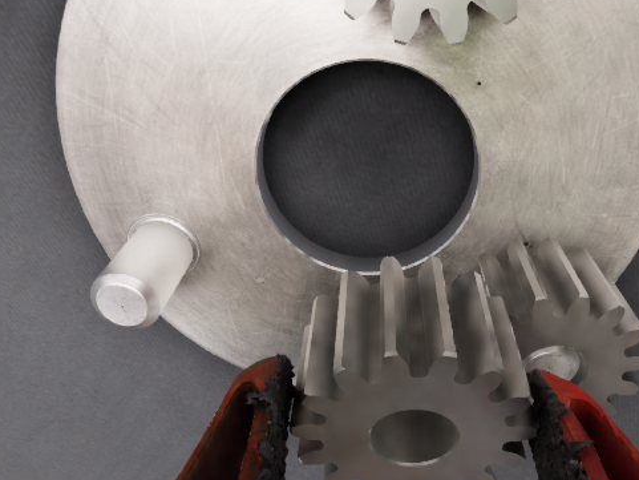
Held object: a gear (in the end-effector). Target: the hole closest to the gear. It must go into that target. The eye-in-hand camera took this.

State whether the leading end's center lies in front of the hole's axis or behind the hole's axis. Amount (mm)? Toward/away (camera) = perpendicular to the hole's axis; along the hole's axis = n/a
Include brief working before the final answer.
Leading end at (406, 337), hole at (367, 178)
Gap along the axis ≈ 27.5 mm
Pushed straight in, it lands at (402, 268)
Its miss has a component of 90.2 px away from the viewer
Scale that way ≈ 3.74 px/mm
Offset = 90.2 / 3.74 = 24.1 mm
=> behind, 24.1 mm
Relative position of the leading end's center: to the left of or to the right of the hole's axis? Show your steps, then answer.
Leading end at (406, 337), hole at (367, 178)
Gap along the axis ≈ 27.5 mm
Pushed straight in, it lands at (402, 268)
Its miss has a component of 34.3 px to the right
Scale that way ≈ 4.16 px/mm
Offset = 34.3 / 4.16 = 8.2 mm
=> right
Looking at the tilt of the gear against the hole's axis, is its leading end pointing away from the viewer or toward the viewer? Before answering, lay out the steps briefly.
If it were straight, the gear would be seen about 39° from end-on
It's seen about 44° from end-on
Its tail end leans 44 - 39 = 5° away from the viewer, so its leading end points toward the viewer
=> toward
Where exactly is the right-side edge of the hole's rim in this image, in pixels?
(479, 177)
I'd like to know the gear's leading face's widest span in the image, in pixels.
205 px
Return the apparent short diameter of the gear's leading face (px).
148 px
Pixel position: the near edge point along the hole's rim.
(363, 60)
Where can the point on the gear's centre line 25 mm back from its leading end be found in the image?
(413, 438)
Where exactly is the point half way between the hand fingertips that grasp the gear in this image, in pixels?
(408, 392)
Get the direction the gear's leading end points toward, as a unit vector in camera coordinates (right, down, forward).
[0.01, -0.61, 0.79]
